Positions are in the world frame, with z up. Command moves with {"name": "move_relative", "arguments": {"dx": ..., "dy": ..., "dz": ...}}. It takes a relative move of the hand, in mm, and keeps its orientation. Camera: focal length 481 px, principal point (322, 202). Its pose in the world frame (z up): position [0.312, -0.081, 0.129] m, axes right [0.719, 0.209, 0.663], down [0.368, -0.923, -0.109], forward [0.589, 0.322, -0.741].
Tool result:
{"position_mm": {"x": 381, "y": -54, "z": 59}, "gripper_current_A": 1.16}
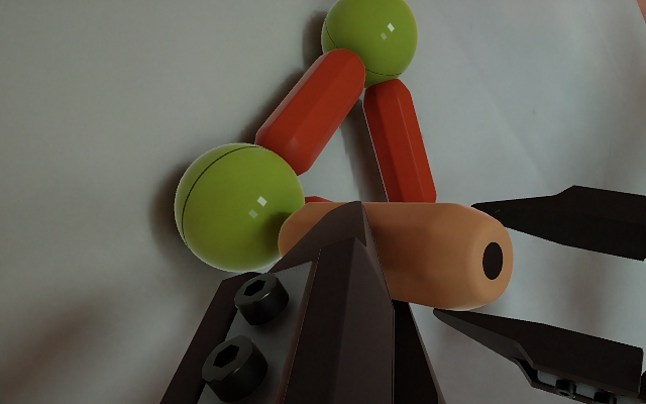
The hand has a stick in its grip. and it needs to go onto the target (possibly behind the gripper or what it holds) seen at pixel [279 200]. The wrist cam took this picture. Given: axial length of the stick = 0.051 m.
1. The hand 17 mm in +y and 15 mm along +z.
{"name": "move_relative", "arguments": {"dx": 0, "dy": 17, "dz": 15}}

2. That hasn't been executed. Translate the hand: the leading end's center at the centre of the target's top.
{"name": "move_relative", "arguments": {"dx": -6, "dy": 9, "dz": -4}}
